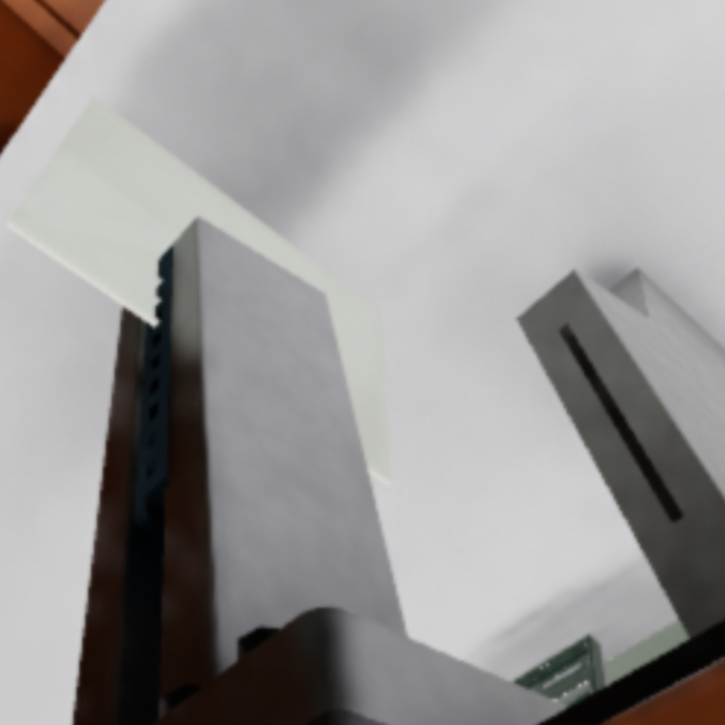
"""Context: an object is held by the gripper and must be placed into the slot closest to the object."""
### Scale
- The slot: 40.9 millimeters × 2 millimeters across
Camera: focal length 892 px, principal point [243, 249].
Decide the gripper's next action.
Tilt the object's back end 8° down in the image and 13° closer to the camera, pivoting on its leading end. Roll it 3° counterclockwise, as seen from its back end. Move the object 14 mm up in the image and 12 mm closer to the camera. Then push it straight in.
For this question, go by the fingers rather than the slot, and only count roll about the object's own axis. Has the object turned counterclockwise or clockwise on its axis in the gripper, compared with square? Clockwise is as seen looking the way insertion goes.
clockwise
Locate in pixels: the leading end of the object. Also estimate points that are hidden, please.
[386, 391]
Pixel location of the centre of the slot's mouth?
[614, 412]
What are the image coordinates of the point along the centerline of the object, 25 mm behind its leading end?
[263, 301]
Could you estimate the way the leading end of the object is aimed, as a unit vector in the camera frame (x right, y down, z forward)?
[0.78, 0.58, 0.24]
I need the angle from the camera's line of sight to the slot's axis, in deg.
38
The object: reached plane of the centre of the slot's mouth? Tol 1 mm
no
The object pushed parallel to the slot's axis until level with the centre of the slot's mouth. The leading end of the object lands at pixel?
[520, 457]
